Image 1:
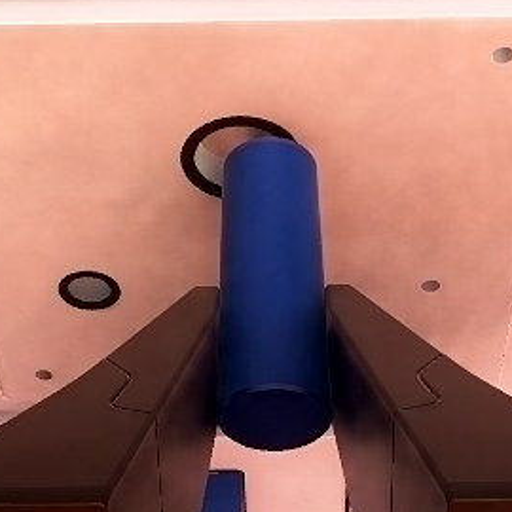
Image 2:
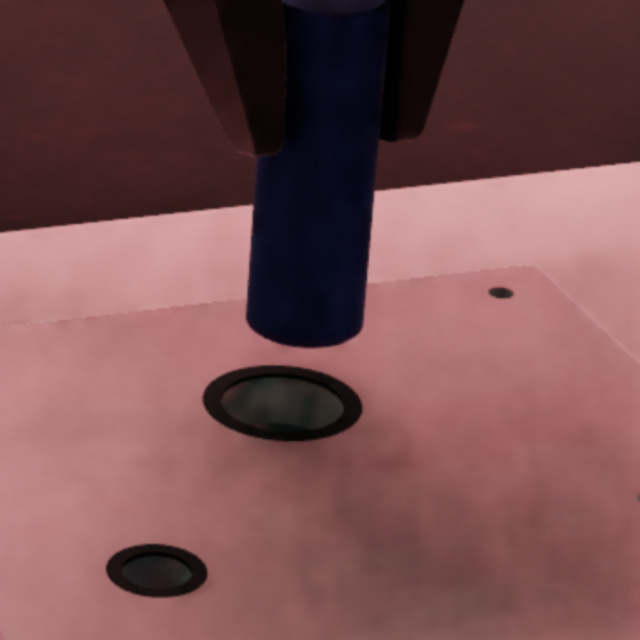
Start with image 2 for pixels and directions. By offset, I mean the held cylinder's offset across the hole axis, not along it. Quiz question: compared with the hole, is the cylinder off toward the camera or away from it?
Away from it
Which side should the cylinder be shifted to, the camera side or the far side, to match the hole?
The camera side, 8.0 mm.
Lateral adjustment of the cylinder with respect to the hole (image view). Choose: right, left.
Left
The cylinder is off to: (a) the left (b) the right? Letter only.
b
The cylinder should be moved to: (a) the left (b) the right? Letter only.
a
